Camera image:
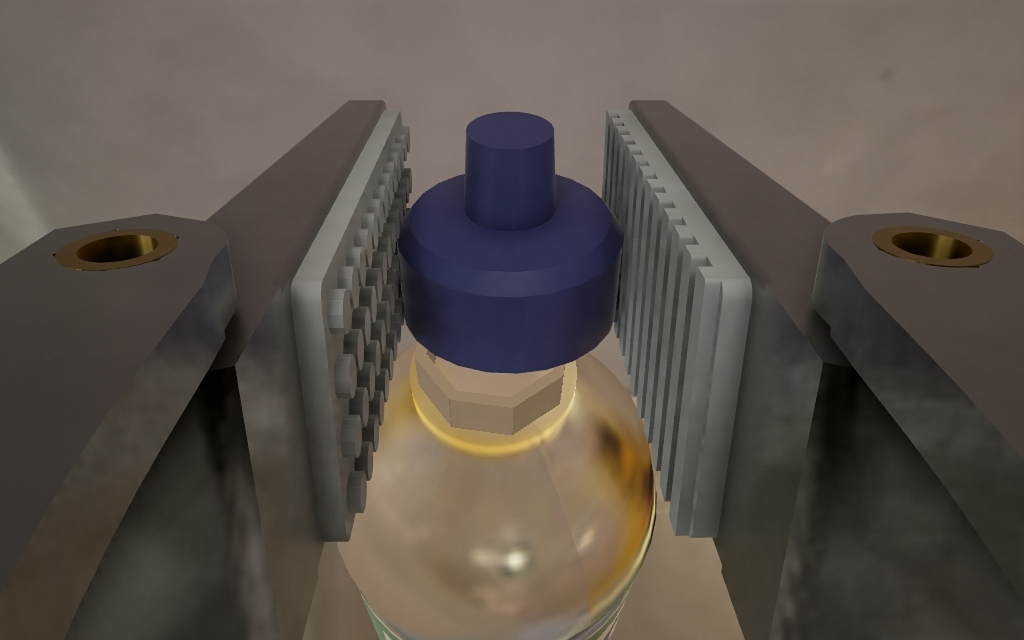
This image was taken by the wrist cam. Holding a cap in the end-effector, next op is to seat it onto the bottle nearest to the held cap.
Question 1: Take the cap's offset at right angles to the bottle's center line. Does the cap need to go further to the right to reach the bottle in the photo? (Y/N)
N

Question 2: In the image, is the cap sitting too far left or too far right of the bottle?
Right

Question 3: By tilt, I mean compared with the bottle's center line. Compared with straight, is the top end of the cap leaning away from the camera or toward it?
Away

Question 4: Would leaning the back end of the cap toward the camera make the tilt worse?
No

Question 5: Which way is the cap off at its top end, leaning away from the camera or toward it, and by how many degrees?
Away from the camera, 16°
